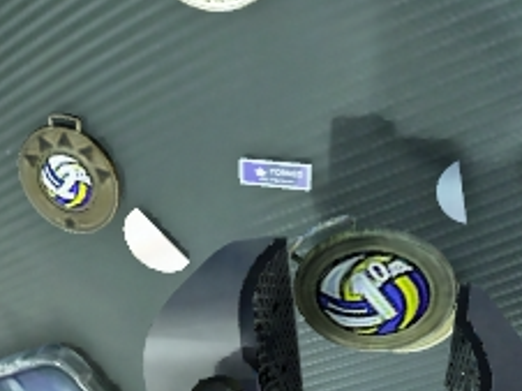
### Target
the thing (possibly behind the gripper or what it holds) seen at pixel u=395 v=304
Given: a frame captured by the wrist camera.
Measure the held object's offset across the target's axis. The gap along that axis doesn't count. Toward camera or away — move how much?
29.5 mm away from the camera.
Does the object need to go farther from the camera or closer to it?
Farther from the camera, by 29.5 mm.
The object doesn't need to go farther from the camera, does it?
Yes, it does.
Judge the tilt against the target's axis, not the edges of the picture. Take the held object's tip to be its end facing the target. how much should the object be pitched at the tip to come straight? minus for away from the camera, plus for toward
-5°
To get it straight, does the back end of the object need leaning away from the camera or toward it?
Toward the camera
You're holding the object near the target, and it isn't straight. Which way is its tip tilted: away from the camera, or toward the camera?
toward
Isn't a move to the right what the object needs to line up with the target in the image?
Yes
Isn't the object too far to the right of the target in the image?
No
